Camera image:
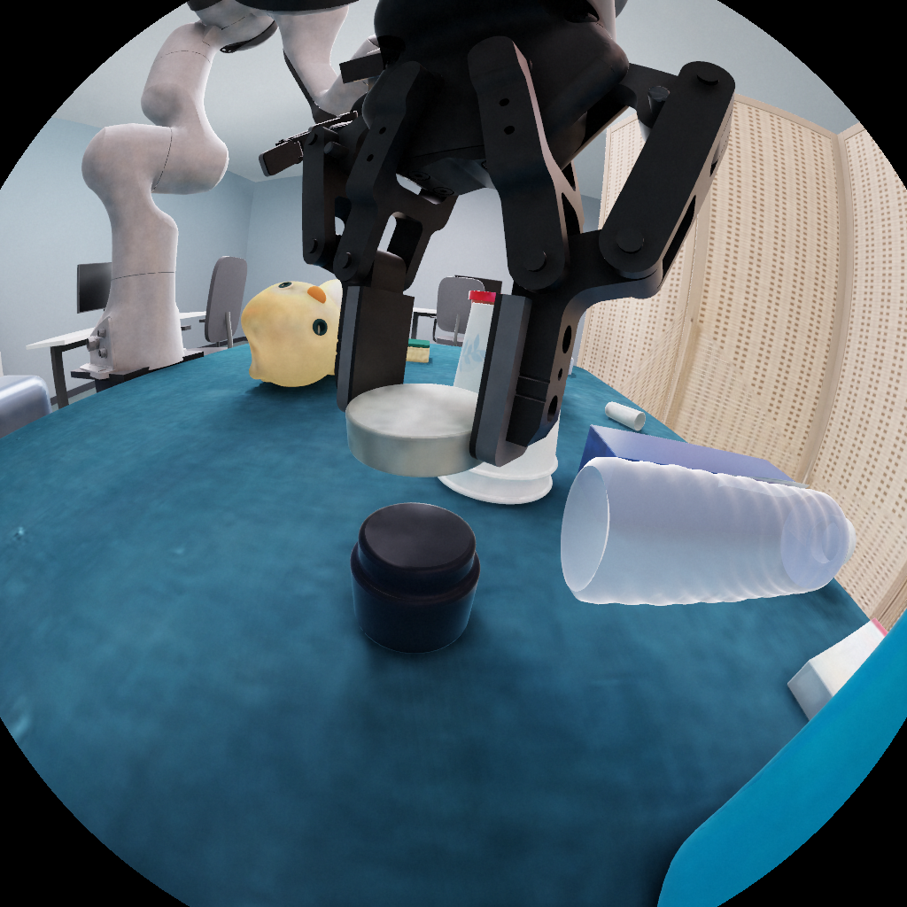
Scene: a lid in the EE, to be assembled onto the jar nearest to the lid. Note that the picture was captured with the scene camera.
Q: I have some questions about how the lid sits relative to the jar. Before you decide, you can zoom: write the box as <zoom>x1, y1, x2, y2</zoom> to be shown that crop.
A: <zoom>300, 350, 550, 600</zoom>
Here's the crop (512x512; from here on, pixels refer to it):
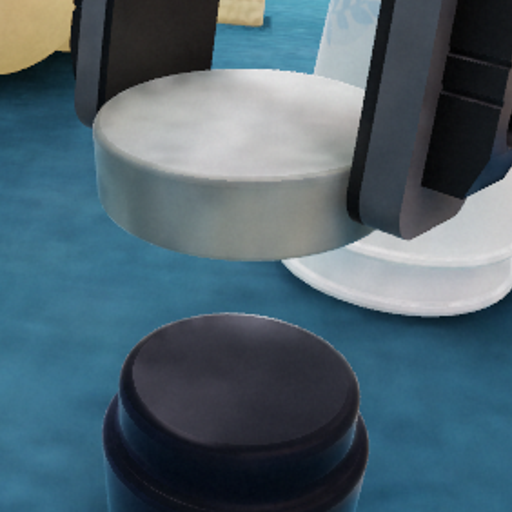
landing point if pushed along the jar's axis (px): (234, 346)
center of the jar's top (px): (240, 372)
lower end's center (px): (248, 184)
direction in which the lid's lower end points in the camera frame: [-0.06, 0.88, 0.47]

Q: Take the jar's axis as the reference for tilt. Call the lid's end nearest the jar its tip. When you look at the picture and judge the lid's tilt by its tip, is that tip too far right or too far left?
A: The tip is too far right.

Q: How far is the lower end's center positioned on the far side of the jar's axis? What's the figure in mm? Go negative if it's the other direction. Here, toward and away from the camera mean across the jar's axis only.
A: 7

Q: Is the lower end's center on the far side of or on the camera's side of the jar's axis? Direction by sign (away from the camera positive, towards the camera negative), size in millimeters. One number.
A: 7
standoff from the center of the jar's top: 26 mm
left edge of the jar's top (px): (121, 361)
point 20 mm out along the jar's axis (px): (251, 247)
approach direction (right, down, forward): [-0.12, 0.91, 0.40]

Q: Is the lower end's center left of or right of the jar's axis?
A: left

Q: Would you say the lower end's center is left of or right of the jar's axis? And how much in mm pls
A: left, 1 mm

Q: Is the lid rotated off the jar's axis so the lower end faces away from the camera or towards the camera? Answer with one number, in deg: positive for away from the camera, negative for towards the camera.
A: 4

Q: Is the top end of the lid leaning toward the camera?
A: Yes
